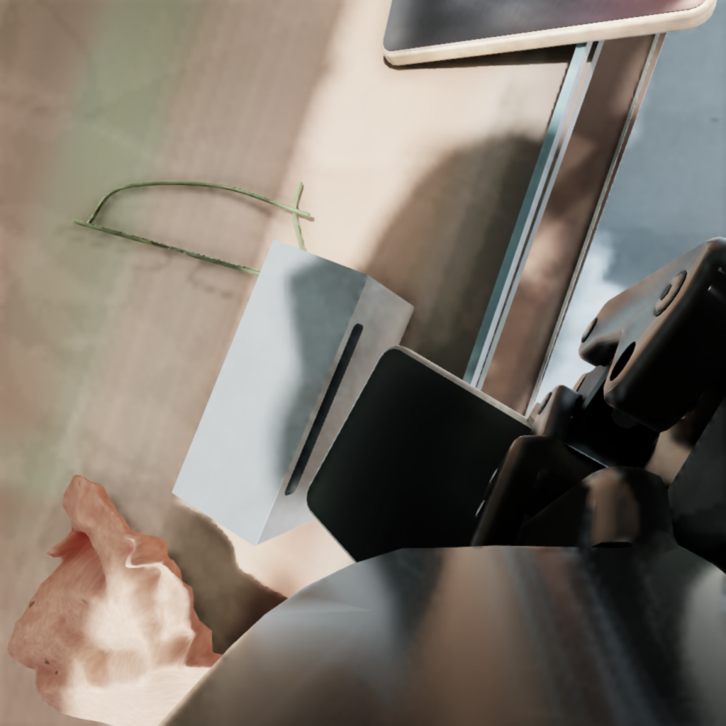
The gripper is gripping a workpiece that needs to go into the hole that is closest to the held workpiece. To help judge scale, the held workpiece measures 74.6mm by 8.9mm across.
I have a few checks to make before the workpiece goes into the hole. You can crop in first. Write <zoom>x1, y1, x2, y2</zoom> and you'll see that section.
<zoom>240, 230, 570, 560</zoom>
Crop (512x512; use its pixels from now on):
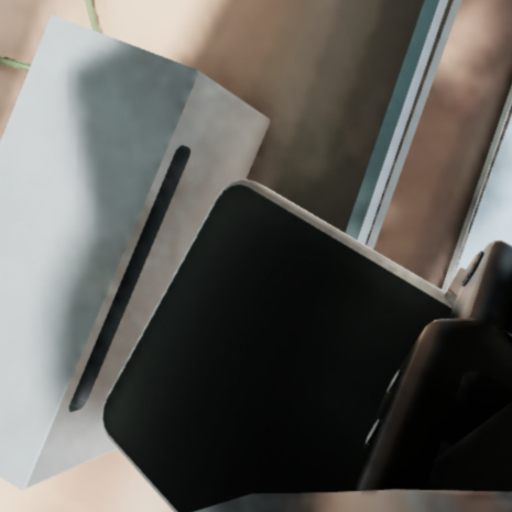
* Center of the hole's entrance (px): (129, 280)
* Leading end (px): (168, 299)
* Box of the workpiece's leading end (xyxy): [95, 179, 242, 412]
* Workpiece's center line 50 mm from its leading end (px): (304, 412)
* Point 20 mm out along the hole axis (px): (195, 313)
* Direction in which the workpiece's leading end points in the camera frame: [-0.60, -0.40, 0.69]
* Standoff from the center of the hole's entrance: 12.0 mm
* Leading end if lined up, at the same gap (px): (168, 299)
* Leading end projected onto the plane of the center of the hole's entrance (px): (130, 280)
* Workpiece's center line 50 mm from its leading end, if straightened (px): (348, 389)
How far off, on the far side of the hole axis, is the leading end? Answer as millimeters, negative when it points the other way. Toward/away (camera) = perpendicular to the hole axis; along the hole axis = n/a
0.1
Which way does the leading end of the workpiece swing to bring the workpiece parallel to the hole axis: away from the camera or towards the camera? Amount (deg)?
Towards, 22°
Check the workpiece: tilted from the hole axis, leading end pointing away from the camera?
Yes
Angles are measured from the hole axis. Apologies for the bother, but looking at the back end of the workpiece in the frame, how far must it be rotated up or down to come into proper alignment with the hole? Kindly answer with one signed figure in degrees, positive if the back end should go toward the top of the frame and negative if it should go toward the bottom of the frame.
+10°
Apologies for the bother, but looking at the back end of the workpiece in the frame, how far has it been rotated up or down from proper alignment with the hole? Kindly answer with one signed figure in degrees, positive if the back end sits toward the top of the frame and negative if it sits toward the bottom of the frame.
-10°
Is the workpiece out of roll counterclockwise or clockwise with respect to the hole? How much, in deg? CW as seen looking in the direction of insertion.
Clockwise, 2°
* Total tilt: 24°
